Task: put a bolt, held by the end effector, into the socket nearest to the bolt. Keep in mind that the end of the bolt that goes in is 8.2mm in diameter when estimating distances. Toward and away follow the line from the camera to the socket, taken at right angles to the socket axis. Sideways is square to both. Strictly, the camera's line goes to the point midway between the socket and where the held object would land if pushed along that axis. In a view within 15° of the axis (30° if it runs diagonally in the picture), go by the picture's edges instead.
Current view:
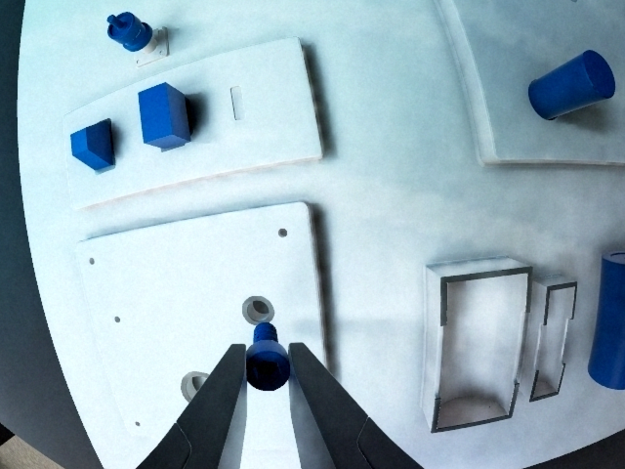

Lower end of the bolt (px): (265, 332)
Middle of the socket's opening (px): (257, 311)
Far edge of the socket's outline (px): (252, 320)
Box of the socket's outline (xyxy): [246, 300, 269, 321]
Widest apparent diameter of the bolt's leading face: 23 px
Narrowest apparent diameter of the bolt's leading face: 21 px
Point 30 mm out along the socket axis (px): (236, 342)
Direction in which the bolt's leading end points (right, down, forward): [0.01, -0.20, 0.98]
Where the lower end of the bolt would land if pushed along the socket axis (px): (272, 319)
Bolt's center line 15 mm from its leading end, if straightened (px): (255, 350)

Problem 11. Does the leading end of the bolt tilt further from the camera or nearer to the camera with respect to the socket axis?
Further

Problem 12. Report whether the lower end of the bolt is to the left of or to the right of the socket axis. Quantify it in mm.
6.3 mm right
